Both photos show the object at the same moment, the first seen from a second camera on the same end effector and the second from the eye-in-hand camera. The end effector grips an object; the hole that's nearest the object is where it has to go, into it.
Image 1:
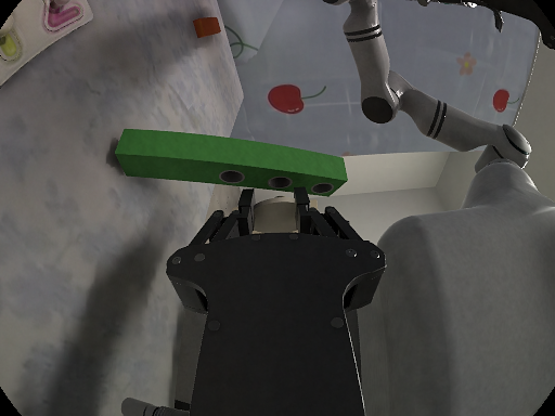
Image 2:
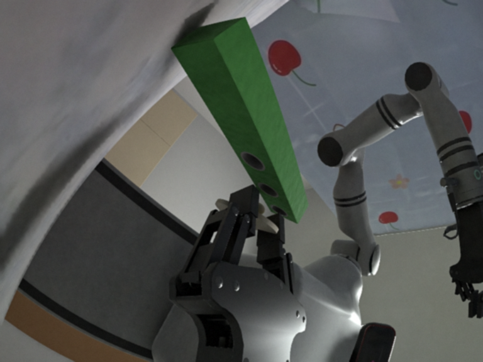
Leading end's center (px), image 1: (280, 198)
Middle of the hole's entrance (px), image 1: (279, 182)
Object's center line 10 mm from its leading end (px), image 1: (280, 211)
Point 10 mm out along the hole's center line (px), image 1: (280, 195)
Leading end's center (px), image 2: (259, 203)
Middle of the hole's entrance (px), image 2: (268, 190)
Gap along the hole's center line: 12 mm
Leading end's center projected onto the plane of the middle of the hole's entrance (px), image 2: (267, 190)
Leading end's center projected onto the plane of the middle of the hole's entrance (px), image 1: (279, 182)
